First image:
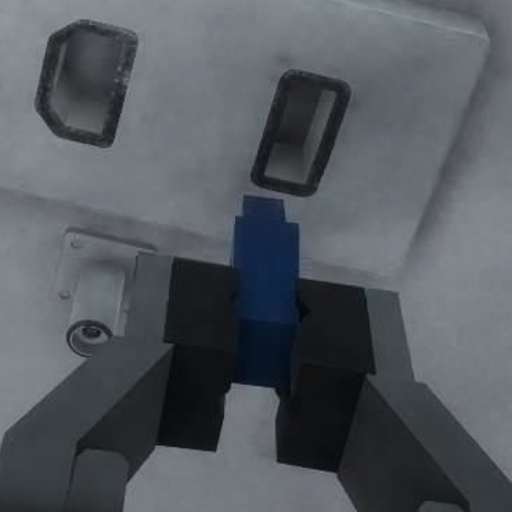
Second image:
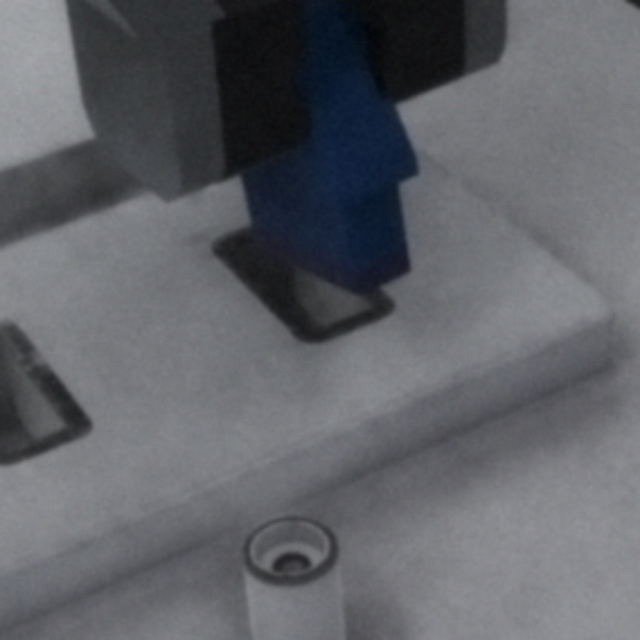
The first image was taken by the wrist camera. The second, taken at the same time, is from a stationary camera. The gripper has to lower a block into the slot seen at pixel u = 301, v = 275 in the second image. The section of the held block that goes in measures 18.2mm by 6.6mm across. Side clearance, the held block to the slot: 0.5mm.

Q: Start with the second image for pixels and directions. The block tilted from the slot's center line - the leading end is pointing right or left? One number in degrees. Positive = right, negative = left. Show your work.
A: Leading end at [332, 259]
10 mm back along its center line: [314, 168]
If it were straight, that would be at [325, 175]
The difference has a component of 9.7 px left
At about 10.29 px/mm, that's 9.7 / 10.29 = 0.9 mm
Its back end leans asin(0.9 / 10) = 5° that way, so its leading end points right
Final answer: +5
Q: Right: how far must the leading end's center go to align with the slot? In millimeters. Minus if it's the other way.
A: -3.4
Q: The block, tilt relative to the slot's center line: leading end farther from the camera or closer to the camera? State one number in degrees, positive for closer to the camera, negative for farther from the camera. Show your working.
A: Leading end at [332, 259]
10 mm back along its center line: [314, 168]
If it were straight, that would be at [325, 175]
The difference has a component of 9.0 px farther from the camera
At about 5.57 px/mm, that's 9.0 / 5.57 = 1.6 mm
Its back end leans asin(1.6 / 10) = 9° that way, so its leading end points closer to the camera
Final answer: +9
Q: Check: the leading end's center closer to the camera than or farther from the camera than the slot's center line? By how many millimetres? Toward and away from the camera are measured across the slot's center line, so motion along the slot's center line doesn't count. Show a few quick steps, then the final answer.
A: The second image: leading end at [332, 259], slot at [301, 275]
The first image: leading end at [256, 248], slot at [299, 135]
Let g be the gap along the axis, d the offset away from the second image's camera, and s the offset to the right in the second image
s ≈ 3.4 mm
In the second image it looks 1.2 mm out along the axis: 0.81 g + 0.58 d - 0.01 s = 1.2
In the first image it looks 17.3 mm out along the axis: 0.57 g - 0.58 d + 0.58 s = 17.3
Solving: g = 12.0 mm, d = -14.6 mm
Final answer: Closer, 14.6 mm
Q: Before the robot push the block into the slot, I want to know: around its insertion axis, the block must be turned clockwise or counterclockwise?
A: Clockwise
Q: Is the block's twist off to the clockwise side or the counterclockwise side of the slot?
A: counterclockwise
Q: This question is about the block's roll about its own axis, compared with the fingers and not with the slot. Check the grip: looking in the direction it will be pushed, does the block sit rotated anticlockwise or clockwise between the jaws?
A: It sits rotated anticlockwise between the jaws.
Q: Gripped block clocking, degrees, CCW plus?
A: +2°
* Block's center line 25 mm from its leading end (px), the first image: [260, 346]
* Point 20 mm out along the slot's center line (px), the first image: [303, 214]
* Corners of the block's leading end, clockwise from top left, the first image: [243, 194], [283, 199], [269, 301], [229, 296]
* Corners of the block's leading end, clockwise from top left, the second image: [256, 248], [307, 224], [412, 271], [359, 297]
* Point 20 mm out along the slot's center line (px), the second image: [286, 118]
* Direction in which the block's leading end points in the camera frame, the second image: [0.18, 0.85, 0.50]
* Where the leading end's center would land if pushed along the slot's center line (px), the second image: [339, 353]
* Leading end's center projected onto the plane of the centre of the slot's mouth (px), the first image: [257, 200]
